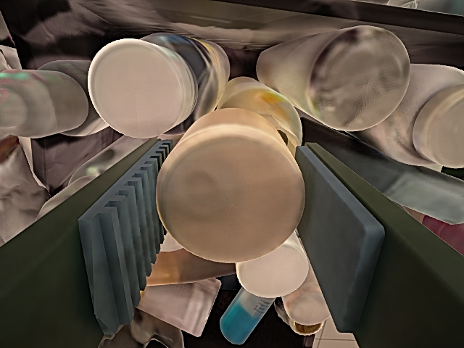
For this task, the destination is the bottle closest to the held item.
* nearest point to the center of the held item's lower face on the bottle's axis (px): (275, 181)
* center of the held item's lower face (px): (232, 162)
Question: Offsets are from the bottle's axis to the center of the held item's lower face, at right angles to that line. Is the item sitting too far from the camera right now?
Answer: No
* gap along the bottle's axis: 20.9 mm
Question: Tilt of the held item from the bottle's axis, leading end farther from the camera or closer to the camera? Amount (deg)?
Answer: farther, 1°
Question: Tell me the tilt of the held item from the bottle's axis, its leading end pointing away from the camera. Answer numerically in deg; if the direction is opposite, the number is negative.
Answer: 1
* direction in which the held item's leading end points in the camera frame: [0.00, -0.37, 0.93]
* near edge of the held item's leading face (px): (217, 109)
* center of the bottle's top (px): (267, 162)
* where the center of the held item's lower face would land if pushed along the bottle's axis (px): (231, 146)
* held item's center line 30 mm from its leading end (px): (232, 200)
